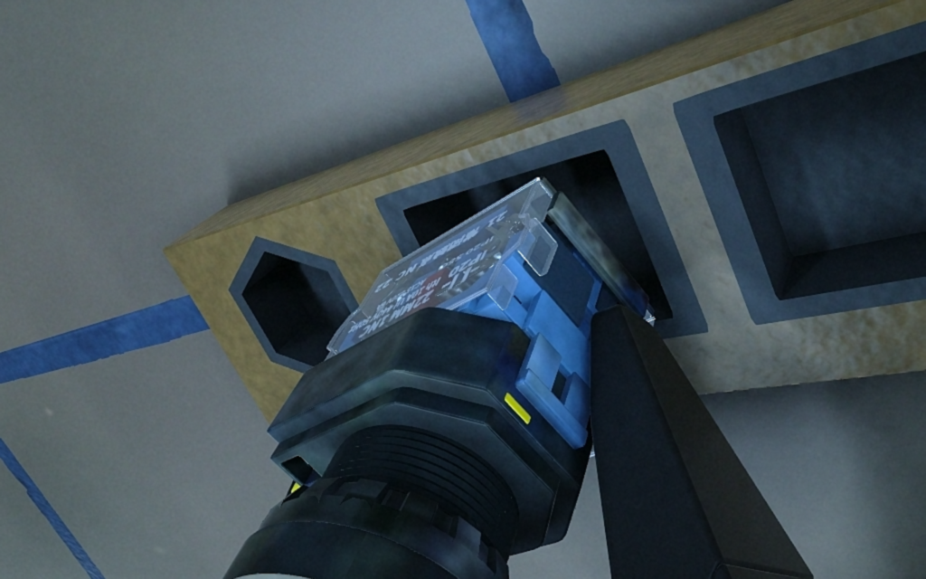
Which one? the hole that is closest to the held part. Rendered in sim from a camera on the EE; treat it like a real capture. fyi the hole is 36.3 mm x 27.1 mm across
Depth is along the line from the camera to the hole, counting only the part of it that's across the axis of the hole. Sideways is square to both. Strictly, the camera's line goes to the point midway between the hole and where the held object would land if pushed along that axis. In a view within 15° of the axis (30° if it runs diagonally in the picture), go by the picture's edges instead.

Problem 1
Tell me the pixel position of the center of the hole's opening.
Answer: [531, 261]
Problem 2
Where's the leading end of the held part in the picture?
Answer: [514, 289]
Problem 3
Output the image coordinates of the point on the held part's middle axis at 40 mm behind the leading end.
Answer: [418, 510]
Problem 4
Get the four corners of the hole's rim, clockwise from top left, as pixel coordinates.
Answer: [401, 209], [605, 148], [674, 317], [472, 351]
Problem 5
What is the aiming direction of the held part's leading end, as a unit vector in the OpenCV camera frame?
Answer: [0.31, -0.60, 0.73]
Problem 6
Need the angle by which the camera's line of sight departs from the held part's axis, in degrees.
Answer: 41.3°
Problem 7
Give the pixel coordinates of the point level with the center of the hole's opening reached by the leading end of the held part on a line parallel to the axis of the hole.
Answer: [536, 261]
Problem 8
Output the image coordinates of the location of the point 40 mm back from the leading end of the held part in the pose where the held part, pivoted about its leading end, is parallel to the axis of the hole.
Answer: [369, 472]
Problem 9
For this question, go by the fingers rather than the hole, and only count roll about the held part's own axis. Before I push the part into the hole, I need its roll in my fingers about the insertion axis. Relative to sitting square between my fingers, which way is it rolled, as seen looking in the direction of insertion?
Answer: Counterclockwise
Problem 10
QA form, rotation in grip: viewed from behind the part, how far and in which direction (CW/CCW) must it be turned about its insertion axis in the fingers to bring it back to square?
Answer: 6.9° CW
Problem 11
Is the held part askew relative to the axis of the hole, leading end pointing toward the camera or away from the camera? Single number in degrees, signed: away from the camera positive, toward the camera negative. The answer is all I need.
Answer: -0.8
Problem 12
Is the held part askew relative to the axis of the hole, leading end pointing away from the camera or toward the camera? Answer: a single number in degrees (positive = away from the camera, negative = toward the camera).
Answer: -0.8
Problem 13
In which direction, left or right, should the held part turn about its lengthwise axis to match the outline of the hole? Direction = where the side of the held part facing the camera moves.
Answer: right
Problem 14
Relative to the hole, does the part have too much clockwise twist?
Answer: No.
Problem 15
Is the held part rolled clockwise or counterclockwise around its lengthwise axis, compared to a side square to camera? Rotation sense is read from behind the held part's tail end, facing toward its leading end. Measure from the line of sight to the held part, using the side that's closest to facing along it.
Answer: clockwise
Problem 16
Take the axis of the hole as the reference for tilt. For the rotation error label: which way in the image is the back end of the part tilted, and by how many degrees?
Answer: Right, 9.8°
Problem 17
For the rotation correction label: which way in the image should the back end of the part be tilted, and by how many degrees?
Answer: Left, 9.8°
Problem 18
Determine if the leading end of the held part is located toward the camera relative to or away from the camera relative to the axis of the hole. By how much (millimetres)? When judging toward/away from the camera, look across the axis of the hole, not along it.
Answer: toward, 0.5 mm
